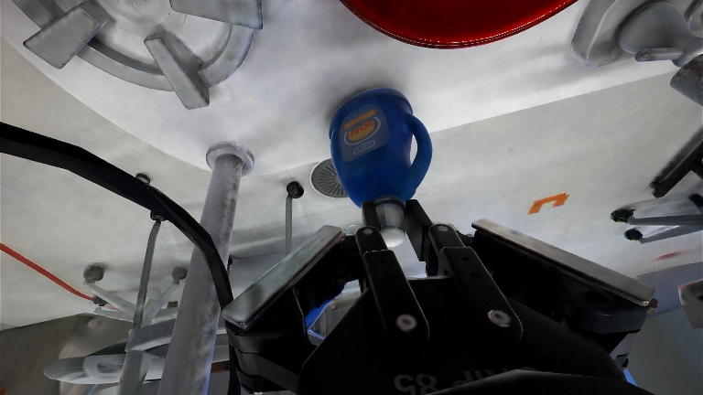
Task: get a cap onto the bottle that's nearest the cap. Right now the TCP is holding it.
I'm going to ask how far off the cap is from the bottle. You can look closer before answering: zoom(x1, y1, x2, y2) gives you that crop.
zoom(320, 160, 420, 260)
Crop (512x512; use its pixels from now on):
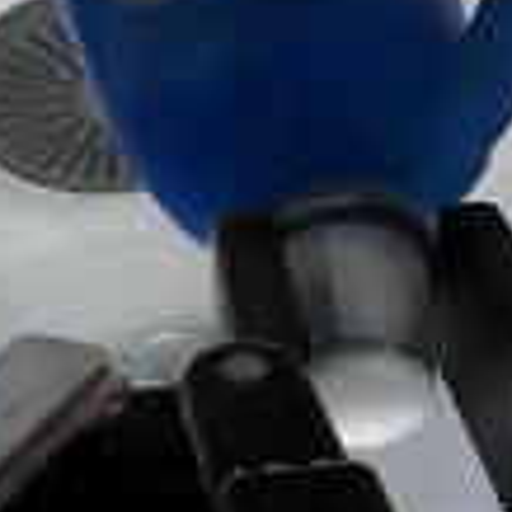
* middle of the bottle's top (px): [332, 227]
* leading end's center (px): [339, 255]
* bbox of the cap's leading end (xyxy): [238, 180, 441, 324]
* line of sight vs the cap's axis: 44.7°
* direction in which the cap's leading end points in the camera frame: [0.01, -0.67, 0.75]
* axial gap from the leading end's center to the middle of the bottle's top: 0.49 cm
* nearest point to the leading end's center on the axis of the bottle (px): [339, 257]
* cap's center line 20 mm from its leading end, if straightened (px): [369, 391]
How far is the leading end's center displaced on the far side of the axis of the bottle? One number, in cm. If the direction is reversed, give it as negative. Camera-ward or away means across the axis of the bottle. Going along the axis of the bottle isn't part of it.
-0.05
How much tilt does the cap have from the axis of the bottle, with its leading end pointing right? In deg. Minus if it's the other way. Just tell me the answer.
4.0
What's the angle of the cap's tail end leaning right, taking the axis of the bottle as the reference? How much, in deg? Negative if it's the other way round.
-4.0
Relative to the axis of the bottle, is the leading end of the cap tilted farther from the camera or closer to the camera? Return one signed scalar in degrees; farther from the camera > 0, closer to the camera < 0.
12.3
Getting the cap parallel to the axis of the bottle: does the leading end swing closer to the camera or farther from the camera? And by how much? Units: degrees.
closer, 12.3°
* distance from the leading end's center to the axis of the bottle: 0.05 cm
